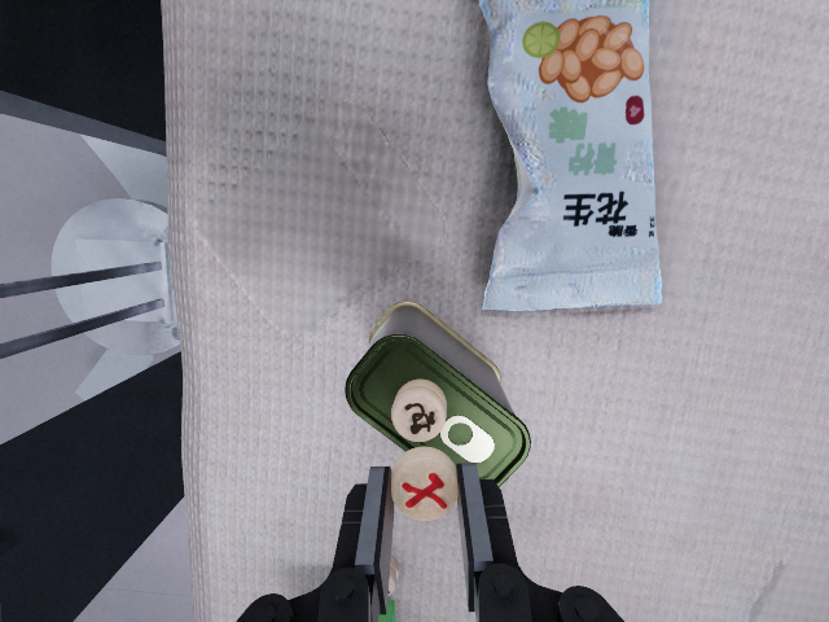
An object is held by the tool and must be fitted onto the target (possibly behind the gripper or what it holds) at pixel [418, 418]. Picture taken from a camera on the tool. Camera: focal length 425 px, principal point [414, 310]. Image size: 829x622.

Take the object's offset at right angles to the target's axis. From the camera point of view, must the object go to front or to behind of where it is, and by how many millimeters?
To front, 6 mm
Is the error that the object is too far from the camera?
Yes
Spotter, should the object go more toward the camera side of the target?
Yes
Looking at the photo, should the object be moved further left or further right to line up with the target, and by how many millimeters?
Further left, 3 mm
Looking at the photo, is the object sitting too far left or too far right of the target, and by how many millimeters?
Too far right, 3 mm
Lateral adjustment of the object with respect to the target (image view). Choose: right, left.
Left
